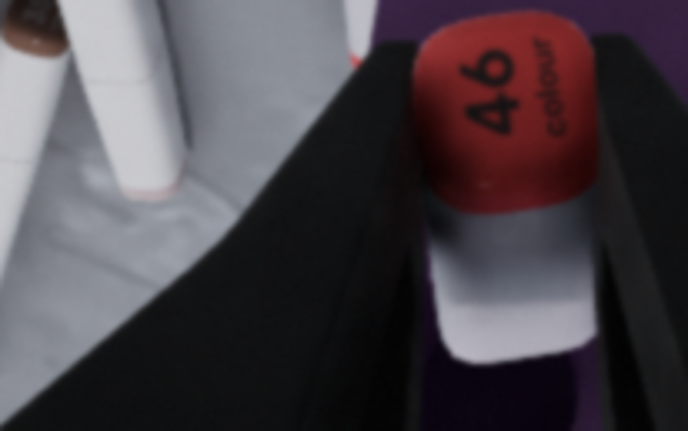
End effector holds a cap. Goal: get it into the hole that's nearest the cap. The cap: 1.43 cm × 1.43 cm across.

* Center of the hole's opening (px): (493, 354)
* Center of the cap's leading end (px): (515, 274)
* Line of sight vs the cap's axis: 18°
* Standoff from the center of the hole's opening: 14 mm
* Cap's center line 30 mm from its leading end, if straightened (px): (514, 131)
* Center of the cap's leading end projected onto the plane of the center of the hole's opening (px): (515, 325)

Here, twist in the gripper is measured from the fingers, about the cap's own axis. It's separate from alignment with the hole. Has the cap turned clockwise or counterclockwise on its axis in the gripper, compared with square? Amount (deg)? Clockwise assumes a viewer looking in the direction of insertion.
Counterclockwise, 7°

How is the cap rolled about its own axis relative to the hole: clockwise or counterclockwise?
Counterclockwise

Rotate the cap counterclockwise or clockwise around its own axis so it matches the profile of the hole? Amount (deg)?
Clockwise, 13°

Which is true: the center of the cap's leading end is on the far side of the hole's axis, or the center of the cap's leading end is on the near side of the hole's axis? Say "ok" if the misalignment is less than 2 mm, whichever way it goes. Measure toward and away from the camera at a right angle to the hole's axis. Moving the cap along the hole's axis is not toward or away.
Far side

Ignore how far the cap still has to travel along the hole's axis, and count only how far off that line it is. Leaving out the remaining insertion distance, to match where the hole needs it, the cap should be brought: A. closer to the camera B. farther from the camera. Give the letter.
A
